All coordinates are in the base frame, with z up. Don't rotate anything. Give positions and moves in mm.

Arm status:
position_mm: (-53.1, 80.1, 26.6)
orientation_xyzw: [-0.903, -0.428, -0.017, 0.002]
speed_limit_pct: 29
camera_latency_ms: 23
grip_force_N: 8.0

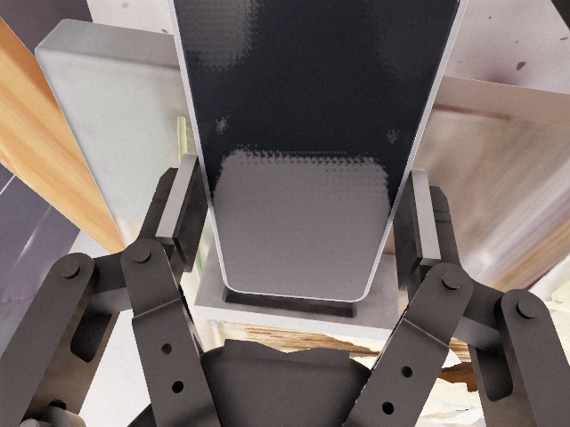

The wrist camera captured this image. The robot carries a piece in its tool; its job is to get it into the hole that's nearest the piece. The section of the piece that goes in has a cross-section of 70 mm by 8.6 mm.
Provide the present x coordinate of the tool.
-53.1
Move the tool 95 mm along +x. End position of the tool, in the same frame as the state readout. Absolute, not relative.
(41.9, 80.1, 26.6)
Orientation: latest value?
[-0.903, -0.428, -0.017, 0.002]
